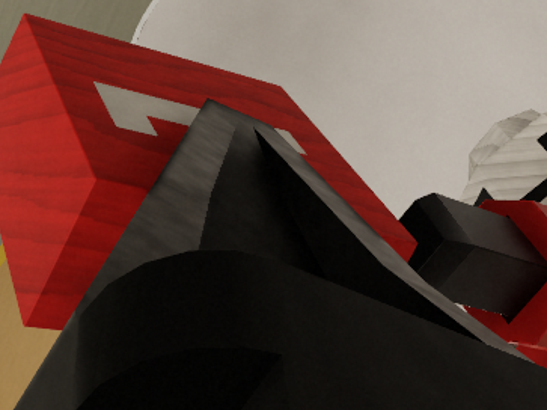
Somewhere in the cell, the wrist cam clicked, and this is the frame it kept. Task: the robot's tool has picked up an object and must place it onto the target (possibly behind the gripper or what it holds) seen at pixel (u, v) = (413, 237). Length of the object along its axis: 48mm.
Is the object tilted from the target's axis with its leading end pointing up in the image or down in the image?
Up
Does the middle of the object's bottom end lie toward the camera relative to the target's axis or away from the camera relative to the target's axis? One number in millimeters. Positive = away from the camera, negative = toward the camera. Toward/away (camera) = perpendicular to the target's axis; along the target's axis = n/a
0.0
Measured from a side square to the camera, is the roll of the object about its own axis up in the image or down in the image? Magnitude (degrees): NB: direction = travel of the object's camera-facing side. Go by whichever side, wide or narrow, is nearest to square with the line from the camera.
30° down
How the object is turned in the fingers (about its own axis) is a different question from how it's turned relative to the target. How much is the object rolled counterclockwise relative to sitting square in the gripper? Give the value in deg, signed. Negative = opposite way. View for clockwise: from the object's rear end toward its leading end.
10
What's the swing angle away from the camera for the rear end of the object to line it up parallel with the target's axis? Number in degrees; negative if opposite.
-7
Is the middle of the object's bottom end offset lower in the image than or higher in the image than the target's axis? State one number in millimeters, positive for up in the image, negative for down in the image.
0.0
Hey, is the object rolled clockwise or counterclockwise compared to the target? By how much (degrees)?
13° counterclockwise
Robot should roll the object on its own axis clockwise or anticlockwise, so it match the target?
clockwise
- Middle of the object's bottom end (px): x=313, y=207
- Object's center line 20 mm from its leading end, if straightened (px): x=215, y=179
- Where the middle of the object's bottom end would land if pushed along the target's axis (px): x=413, y=236
